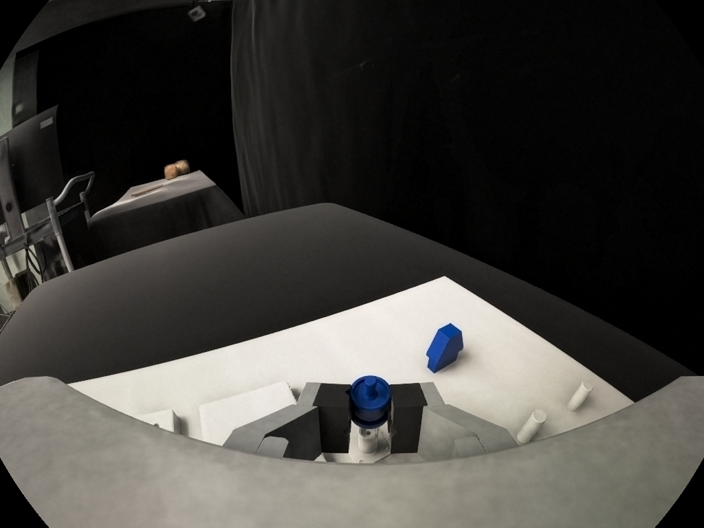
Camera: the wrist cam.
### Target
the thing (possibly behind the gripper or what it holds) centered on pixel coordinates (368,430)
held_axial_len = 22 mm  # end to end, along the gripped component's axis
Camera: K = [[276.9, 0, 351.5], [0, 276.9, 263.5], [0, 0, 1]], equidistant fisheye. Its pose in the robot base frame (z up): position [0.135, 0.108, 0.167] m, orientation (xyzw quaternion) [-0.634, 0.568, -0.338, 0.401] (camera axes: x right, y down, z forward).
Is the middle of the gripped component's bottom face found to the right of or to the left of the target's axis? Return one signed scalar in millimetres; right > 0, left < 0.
0.2
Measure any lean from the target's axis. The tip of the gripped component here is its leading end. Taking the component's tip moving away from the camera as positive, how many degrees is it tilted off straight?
6.5°
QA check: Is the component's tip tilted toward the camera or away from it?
The tip is tilted 6.5° away from the camera.
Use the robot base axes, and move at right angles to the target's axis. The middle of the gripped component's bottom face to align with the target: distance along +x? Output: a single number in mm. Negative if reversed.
1.7
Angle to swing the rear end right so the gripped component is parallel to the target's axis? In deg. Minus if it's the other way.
-0.4
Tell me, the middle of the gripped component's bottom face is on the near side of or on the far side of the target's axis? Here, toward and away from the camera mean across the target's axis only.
near side
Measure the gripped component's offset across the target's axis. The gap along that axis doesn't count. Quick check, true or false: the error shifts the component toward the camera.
True
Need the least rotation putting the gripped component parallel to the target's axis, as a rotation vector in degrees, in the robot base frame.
[-1, 6, 0]
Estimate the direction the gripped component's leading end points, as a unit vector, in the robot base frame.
[0.11, 0.01, -0.99]
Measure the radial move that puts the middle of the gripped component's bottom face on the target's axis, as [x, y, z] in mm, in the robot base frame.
[1.7, 0.3, 0.0]
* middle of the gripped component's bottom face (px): (369, 411)
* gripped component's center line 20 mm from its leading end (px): (370, 383)
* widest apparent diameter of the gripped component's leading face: 41 px
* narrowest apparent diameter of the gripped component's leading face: 35 px
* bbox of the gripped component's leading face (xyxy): [349, 394, 389, 429]
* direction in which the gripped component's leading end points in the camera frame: [0.03, 0.84, 0.55]
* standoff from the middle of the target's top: 17.9 mm
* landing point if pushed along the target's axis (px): (368, 434)
